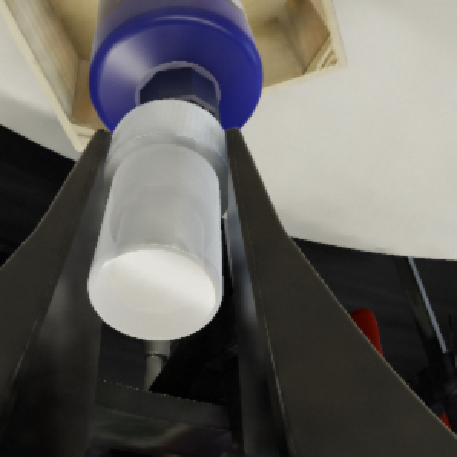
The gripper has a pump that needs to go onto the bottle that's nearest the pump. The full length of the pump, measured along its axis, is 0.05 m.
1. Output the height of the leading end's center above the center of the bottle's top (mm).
17 mm

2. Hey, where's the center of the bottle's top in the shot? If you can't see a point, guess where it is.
(180, 129)

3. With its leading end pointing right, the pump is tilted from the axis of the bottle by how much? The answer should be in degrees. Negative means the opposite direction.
4

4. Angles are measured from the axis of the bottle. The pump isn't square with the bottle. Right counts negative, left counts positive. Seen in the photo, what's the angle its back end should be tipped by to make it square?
-4°

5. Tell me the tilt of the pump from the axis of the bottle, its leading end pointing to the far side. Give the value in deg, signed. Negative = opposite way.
13

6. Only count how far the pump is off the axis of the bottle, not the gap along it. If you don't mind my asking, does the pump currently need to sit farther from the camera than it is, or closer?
farther

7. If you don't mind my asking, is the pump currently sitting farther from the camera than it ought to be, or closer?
closer

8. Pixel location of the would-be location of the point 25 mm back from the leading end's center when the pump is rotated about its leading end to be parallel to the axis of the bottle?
(175, 233)

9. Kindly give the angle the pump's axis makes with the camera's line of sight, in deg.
27°

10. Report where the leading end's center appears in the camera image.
(169, 154)

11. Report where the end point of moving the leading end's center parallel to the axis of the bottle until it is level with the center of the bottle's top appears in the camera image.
(166, 111)

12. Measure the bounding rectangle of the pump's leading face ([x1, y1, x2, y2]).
[110, 99, 229, 205]

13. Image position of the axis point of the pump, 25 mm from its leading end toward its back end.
(163, 212)
